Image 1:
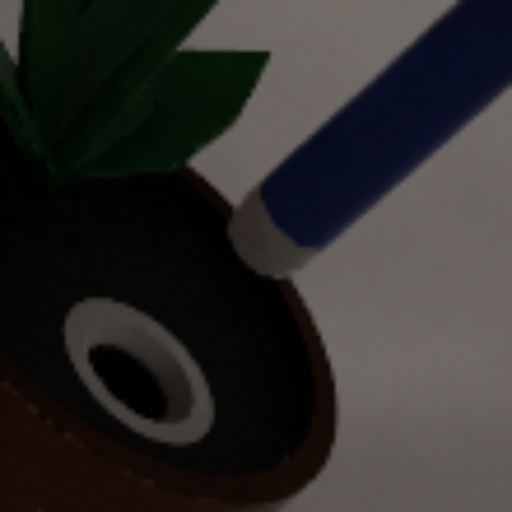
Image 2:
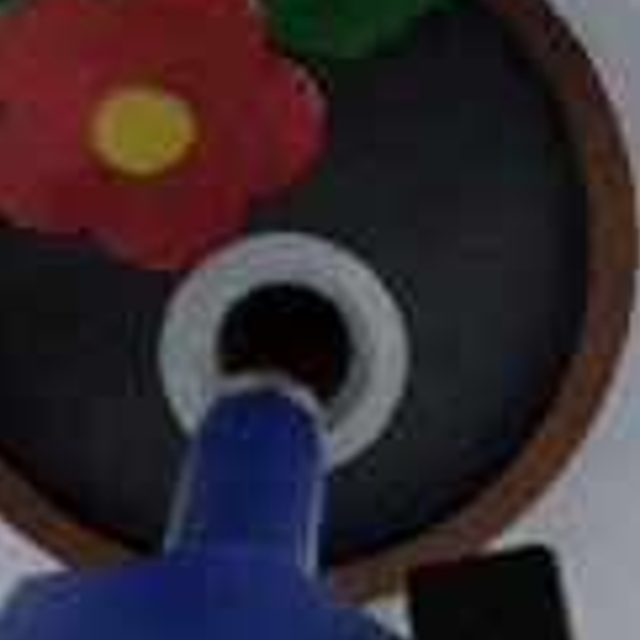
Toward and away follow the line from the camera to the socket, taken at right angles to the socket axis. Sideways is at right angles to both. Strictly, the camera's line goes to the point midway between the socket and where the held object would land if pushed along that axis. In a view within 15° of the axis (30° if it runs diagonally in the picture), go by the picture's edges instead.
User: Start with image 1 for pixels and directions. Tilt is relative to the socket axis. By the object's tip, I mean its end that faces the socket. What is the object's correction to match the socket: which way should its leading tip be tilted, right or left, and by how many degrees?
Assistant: Right, 4 degrees
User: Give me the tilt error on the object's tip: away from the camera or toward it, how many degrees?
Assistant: Away from the camera, 4°
